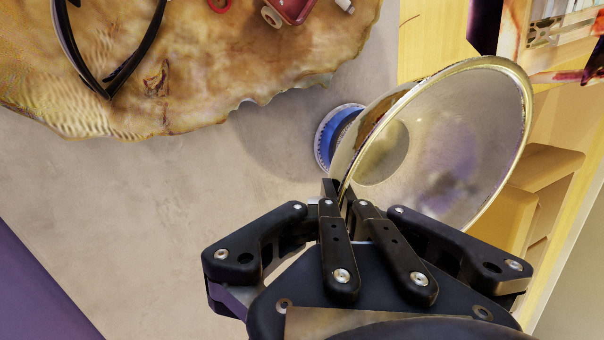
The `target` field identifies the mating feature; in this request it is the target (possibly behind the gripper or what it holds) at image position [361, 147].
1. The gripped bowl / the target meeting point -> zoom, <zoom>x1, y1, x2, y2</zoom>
<zoom>310, 40, 510, 240</zoom>
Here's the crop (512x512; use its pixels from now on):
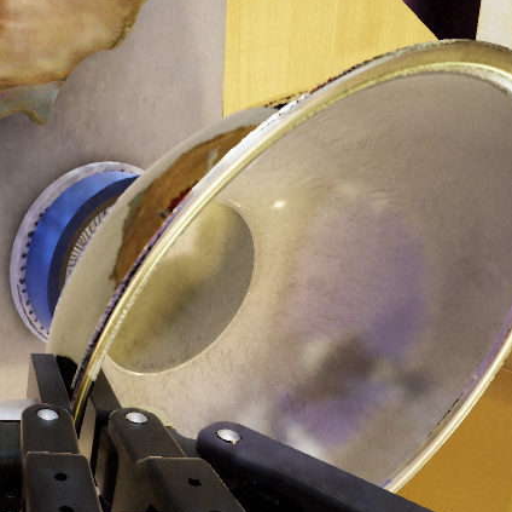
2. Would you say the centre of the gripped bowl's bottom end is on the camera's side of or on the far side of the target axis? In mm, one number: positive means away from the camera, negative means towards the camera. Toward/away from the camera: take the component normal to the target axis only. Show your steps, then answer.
Leading end at (176, 292), target at (131, 275)
Gap along the axis ≈ 37.4 mm
Pushed straight on, it lands at (125, 271)
Its miss has a component of 7.4 px towards the camera
Scale that way ≈ 1.6 px/mm
Offset = 7.4 / 1.6 = 4.6 mm
=> -4.6
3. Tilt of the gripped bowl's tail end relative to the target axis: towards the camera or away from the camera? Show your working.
If it were straight, the gripped bowl would be seen about 44° from end-on
It's seen about 48° from end-on
Its tail end leans 48 - 44 = 4° away from the camera, so its leading end points towards the camera
=> Away
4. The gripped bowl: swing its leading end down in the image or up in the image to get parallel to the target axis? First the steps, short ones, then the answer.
Leading end at (176, 292)
50 mm back along its center line: (267, 348)
If it were straight, that would be at (272, 330)
The difference has a component of 18.4 px down in the image
At about 2.86 px/mm, that's 18.4 / 2.86 = 6.4 mm
Its tail end leans asin(6.4 / 50) = 7° that way, so its leading end points up in the image
=> Down
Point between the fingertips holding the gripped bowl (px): (59, 385)
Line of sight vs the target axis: 40°
